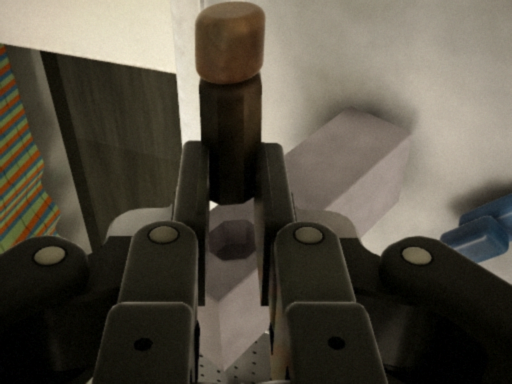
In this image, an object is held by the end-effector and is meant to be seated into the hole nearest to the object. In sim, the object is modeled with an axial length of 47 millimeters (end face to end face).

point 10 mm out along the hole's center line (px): (233, 213)
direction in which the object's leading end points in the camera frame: [0.01, 0.84, 0.54]

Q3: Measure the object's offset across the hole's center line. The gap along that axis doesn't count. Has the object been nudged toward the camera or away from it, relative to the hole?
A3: Toward it

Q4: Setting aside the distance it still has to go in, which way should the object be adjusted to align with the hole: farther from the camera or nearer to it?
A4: Farther
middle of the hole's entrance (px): (234, 239)
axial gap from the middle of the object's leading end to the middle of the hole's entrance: 19.4 mm

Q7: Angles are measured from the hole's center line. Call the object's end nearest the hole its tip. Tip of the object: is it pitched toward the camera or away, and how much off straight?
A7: Toward, 10°

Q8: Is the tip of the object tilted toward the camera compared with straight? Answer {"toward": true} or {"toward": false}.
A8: {"toward": true}

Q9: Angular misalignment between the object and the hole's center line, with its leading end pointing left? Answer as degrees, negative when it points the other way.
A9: 1
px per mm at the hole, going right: 3.6
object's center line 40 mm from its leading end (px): (227, 40)
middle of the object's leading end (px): (232, 193)
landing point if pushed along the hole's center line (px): (234, 245)
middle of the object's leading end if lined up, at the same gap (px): (231, 187)
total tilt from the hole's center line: 10°
